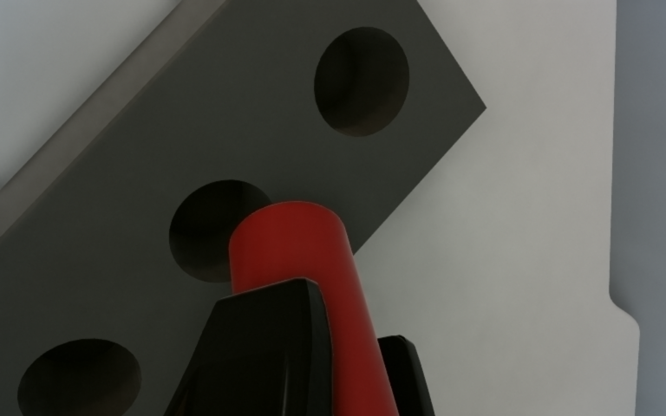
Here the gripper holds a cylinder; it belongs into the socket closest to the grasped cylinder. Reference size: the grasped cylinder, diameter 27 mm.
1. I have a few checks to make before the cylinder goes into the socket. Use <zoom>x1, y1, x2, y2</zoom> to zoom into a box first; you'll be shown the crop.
<zoom>80, 50, 380, 350</zoom>
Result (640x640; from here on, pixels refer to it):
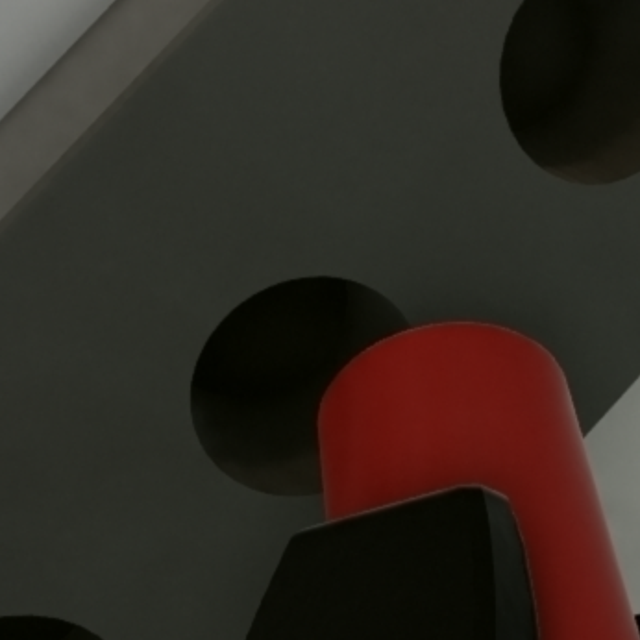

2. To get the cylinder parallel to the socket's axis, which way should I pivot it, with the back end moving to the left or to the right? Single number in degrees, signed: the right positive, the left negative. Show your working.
Leading end at (443, 404)
10 mm back along its center line: (457, 477)
If it were straight, that would be at (479, 442)
The difference has a component of 19.2 px to the left
At about 9.31 px/mm, that's 19.2 / 9.31 = 2.1 mm
Its back end leans asin(2.1 / 10) = 12° that way, so its leading end points to the right
Final answer: +12

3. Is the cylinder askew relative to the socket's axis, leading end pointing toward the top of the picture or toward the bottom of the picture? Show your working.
Leading end at (443, 404)
10 mm back along its center line: (457, 477)
If it were straight, that would be at (479, 442)
The difference has a component of 36.0 px toward the bottom of the picture
At about 8.73 px/mm, that's 36.0 / 8.73 = 4.1 mm
Its back end leans asin(4.1 / 10) = 24° that way, so its leading end points toward the top of the picture
Final answer: Up

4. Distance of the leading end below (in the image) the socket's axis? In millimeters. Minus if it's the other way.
-3.7

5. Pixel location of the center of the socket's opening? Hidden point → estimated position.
(311, 389)

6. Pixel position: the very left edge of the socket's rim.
(190, 411)

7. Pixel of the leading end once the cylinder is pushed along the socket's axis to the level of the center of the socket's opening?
(389, 347)
